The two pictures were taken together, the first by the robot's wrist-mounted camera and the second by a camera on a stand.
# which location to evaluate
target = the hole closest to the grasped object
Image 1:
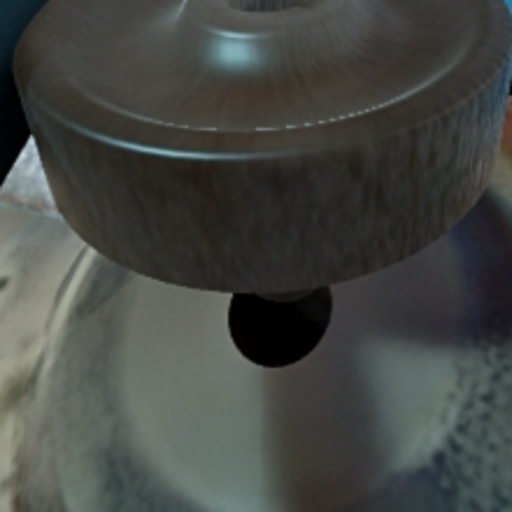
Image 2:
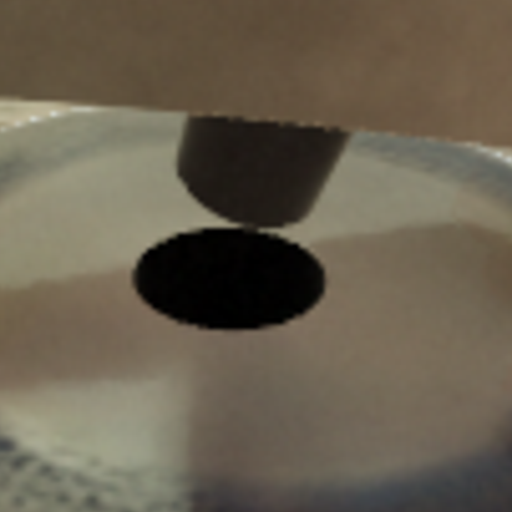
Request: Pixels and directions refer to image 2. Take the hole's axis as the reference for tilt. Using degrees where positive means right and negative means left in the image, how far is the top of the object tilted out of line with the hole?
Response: 16°

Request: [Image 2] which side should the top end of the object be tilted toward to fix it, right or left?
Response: left

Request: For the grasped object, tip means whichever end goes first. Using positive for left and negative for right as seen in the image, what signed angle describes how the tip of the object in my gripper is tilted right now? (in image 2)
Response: 16°

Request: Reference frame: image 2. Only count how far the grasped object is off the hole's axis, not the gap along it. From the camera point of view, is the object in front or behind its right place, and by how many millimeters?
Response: In front, 5 mm

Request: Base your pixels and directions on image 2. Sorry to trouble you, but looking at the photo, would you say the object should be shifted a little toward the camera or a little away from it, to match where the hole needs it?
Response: away

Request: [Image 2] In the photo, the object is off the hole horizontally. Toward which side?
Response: The right side

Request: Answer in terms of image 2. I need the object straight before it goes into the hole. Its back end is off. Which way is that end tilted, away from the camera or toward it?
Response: Toward the camera.
